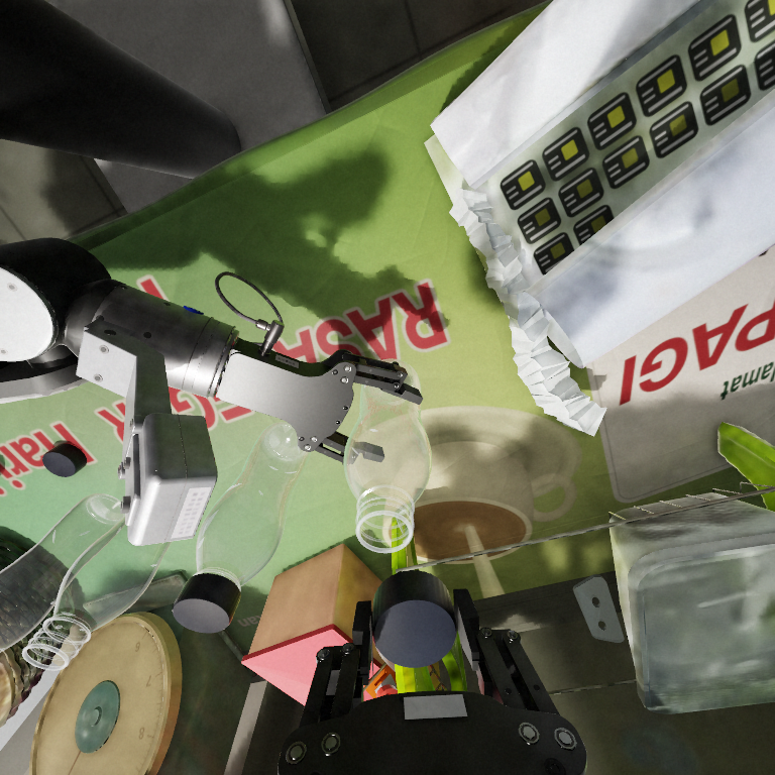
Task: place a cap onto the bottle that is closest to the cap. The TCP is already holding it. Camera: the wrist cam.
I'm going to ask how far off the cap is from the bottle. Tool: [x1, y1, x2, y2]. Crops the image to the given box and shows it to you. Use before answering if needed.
[330, 470, 520, 660]
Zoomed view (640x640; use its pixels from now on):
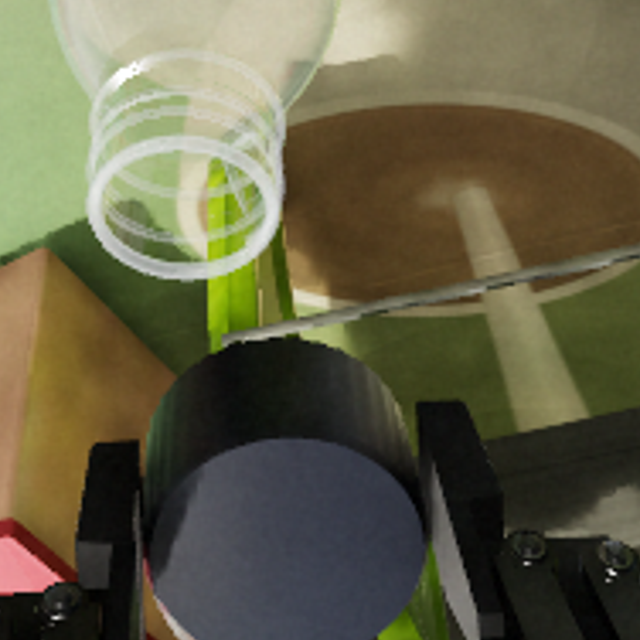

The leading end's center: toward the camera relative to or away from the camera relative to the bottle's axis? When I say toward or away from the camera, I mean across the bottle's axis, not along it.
away

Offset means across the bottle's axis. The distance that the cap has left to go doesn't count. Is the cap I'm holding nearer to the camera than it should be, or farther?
It's farther than it should be.

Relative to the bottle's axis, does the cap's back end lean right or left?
right

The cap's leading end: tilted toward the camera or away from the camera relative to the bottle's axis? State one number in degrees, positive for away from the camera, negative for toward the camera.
+14

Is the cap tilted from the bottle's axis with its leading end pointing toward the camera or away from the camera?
away

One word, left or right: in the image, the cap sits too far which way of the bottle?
right

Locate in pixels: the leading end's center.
(276, 450)

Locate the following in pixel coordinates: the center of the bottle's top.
(183, 215)

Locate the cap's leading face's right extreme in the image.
(407, 447)

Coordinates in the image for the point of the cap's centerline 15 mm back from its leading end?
(285, 537)

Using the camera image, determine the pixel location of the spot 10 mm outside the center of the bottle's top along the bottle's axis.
(181, 264)

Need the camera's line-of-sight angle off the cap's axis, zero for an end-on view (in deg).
44°

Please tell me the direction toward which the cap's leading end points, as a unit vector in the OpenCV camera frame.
[-0.02, -0.20, 0.98]

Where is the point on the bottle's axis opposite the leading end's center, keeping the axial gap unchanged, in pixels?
(177, 384)

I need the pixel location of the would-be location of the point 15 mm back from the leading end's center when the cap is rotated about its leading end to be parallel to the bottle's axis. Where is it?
(280, 555)
